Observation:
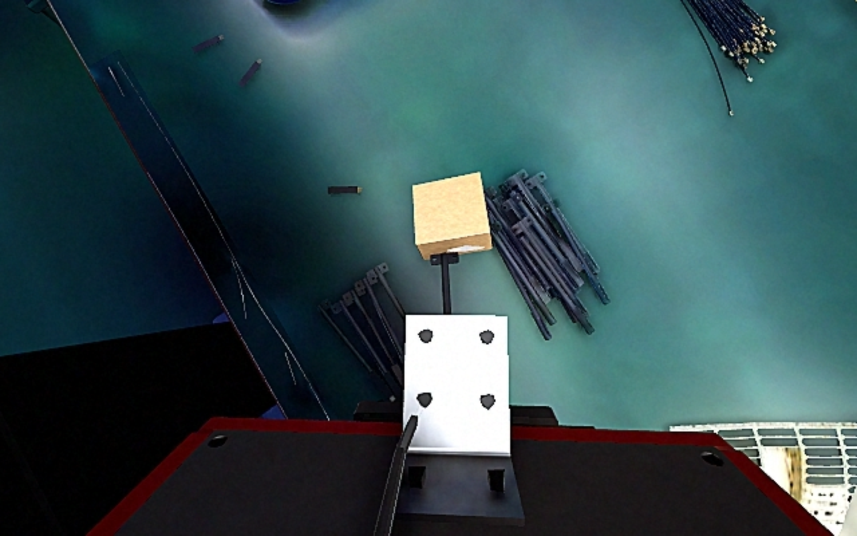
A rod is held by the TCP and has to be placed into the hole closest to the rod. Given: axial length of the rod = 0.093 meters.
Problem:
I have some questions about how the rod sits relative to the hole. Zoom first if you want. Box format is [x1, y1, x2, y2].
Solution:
[390, 200, 530, 340]
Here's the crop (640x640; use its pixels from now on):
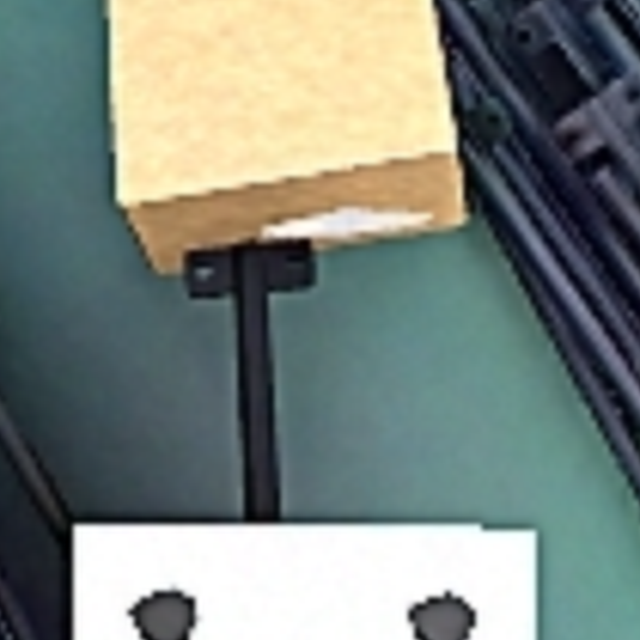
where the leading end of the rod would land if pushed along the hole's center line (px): [247, 237]
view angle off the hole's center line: 60°
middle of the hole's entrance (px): [346, 222]
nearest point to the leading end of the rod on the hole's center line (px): [347, 229]
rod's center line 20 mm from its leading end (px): [255, 372]

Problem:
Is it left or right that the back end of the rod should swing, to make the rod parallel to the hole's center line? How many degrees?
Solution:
2° right
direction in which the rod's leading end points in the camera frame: [-0.02, -0.88, 0.48]
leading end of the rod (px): [248, 244]
